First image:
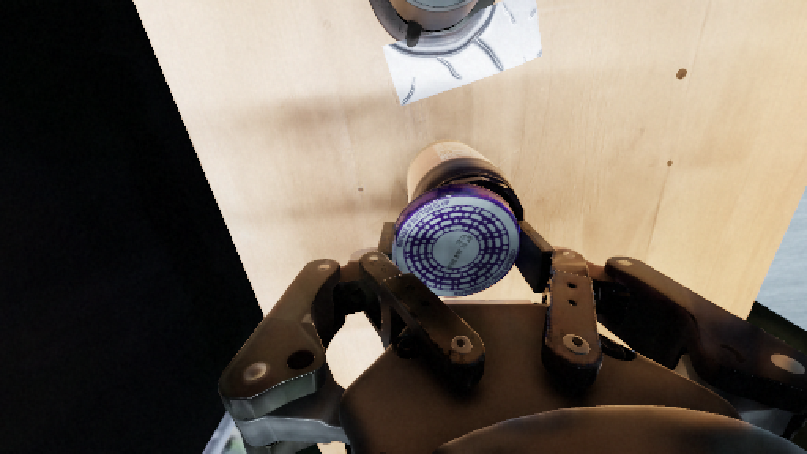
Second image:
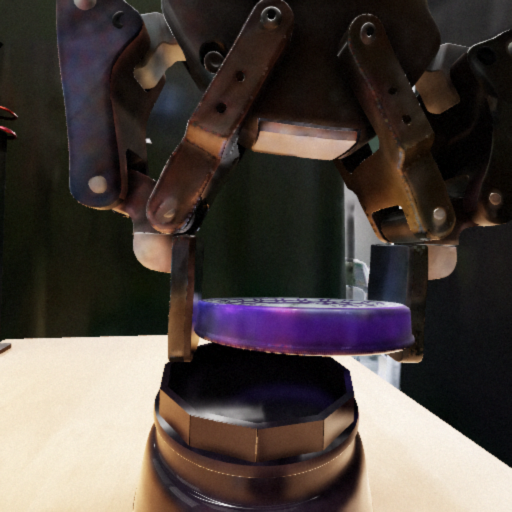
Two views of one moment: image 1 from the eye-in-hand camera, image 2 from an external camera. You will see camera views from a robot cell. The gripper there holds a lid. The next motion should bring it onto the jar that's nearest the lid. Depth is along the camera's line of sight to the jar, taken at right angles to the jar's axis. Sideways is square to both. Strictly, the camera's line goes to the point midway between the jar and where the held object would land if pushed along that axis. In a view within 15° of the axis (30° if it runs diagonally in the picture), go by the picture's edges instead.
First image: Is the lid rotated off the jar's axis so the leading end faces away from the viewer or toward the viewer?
toward

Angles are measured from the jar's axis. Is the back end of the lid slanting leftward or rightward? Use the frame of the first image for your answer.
It slants leftward.
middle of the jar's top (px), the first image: (473, 230)
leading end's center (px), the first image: (453, 241)
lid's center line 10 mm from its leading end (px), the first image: (456, 252)
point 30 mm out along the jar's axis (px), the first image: (487, 256)
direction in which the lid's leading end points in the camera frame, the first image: [0.00, -0.52, 0.85]
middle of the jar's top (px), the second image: (257, 366)
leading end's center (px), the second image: (297, 330)
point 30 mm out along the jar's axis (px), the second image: (260, 274)
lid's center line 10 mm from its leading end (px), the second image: (297, 300)
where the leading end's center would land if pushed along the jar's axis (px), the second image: (295, 365)
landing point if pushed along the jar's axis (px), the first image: (450, 232)

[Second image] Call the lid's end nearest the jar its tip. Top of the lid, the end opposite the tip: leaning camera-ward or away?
Away

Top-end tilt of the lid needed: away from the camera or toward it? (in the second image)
The top end needs tilting 7° toward the camera.
